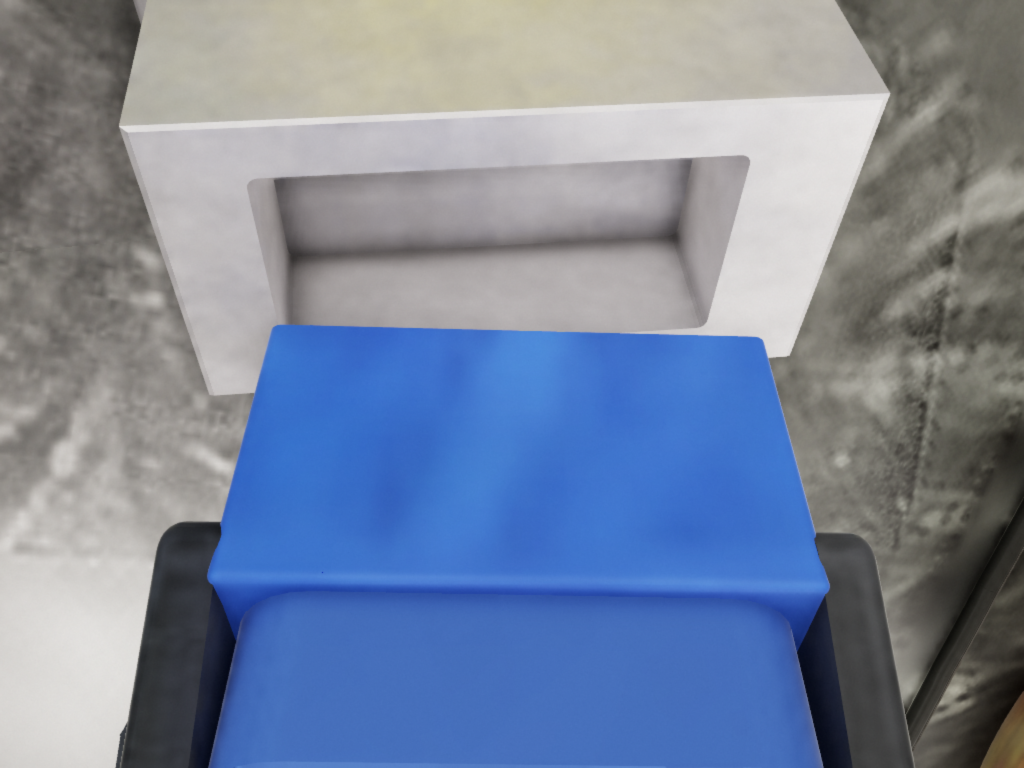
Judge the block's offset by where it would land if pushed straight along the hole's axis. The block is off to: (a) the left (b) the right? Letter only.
a
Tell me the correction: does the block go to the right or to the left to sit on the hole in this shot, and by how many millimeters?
To the right, 1.3 millimeters
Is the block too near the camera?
No
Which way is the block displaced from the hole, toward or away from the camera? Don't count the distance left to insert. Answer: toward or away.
away
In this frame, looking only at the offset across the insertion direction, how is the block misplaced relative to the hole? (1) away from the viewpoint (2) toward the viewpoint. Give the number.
1
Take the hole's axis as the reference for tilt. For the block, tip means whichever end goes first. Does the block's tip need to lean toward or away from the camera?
It needs to lean toward the camera.
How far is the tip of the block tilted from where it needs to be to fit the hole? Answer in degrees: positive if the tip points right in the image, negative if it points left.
+6°
